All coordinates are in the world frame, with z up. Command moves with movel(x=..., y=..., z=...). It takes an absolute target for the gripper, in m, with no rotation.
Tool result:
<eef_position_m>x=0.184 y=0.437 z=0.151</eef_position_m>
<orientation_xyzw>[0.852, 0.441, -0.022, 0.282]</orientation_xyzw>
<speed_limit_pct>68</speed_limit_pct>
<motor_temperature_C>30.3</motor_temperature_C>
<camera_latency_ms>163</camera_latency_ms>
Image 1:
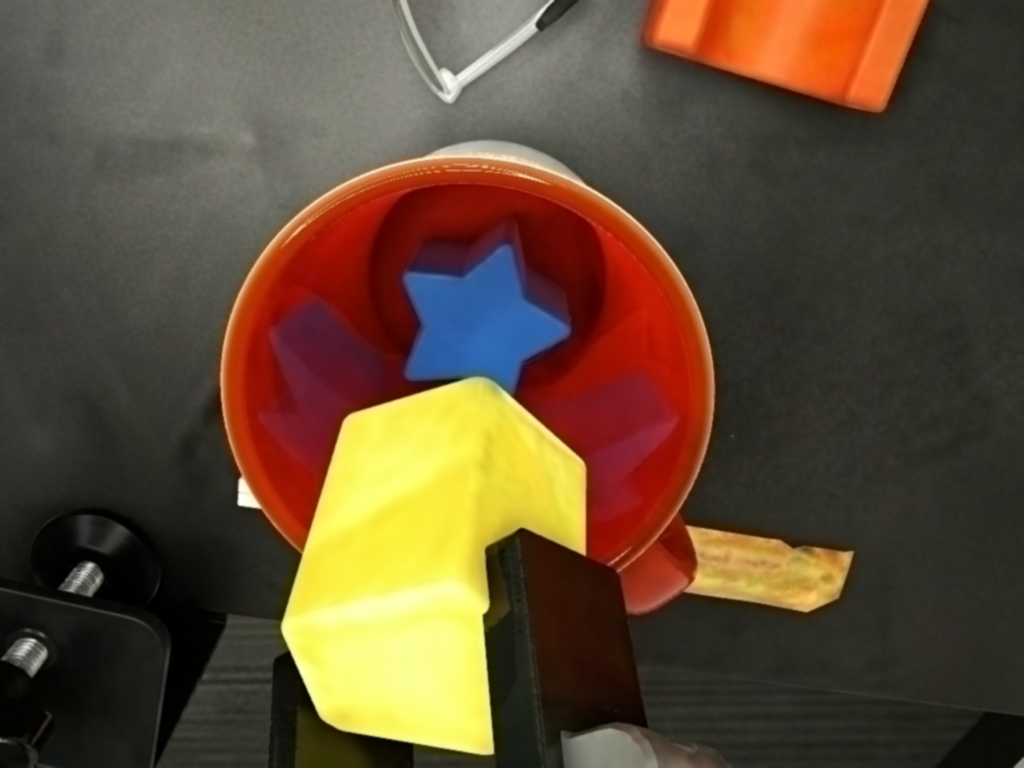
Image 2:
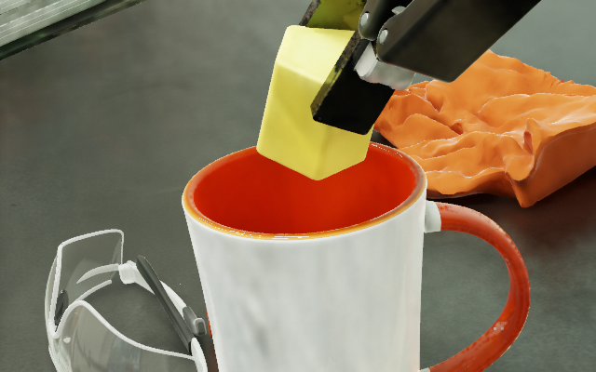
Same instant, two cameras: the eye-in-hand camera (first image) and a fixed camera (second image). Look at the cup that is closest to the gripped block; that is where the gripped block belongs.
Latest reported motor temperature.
30.3 C
